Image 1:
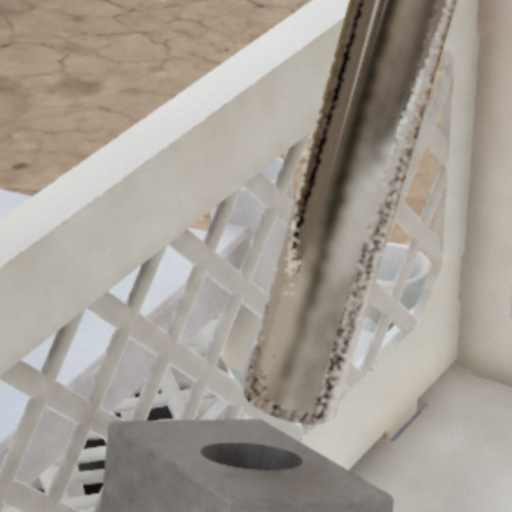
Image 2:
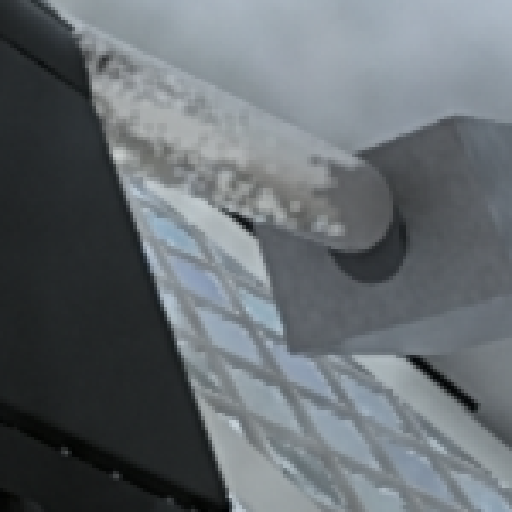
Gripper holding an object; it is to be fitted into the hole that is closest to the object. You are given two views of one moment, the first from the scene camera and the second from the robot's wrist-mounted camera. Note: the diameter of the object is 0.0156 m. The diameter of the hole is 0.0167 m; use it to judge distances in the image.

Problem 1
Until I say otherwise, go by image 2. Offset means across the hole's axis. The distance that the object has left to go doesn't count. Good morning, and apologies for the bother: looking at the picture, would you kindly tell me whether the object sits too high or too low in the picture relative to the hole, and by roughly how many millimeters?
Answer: Too high, by 5 mm
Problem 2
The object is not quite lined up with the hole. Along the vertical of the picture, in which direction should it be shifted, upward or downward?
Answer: Downward
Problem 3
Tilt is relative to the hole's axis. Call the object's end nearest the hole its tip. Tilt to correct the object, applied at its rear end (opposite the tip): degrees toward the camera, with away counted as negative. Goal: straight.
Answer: -12.1°
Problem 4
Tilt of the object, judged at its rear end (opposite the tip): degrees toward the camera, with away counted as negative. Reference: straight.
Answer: 12.1°
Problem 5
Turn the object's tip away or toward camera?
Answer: toward
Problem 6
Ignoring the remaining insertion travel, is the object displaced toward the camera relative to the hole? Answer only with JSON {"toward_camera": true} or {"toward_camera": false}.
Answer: {"toward_camera": true}
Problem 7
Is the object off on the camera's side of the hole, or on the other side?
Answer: the camera's side
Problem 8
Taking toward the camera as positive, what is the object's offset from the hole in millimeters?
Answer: 4 mm
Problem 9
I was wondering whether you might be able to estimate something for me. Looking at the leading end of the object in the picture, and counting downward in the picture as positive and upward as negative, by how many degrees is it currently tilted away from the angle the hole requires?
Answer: +7.0°
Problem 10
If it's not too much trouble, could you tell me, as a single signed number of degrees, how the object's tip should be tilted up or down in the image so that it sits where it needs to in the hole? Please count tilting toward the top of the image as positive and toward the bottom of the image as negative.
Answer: +7.0°
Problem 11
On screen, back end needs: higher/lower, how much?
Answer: Lower, 7.0°
